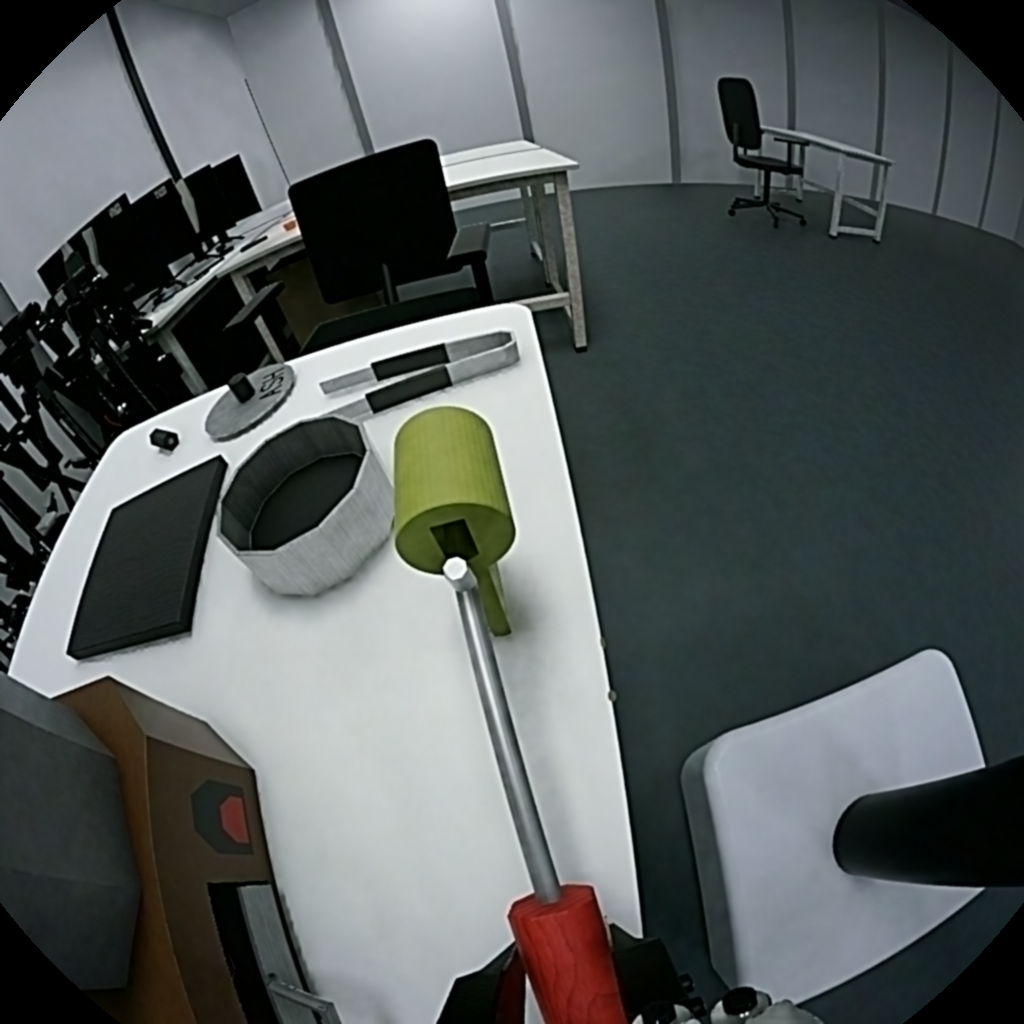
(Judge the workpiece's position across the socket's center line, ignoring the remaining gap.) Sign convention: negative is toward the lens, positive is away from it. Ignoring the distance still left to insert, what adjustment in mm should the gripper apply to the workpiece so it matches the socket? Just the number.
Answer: -3
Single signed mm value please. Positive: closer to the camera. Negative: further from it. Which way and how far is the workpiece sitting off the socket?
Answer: -3
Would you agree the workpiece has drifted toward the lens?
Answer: No
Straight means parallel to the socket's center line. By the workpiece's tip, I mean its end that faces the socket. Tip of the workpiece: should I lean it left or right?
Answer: Right.
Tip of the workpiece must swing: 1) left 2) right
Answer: 2
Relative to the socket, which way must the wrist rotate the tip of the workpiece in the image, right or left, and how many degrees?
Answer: Right, 4 degrees
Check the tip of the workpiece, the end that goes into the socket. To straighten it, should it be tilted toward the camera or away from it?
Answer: Away from it
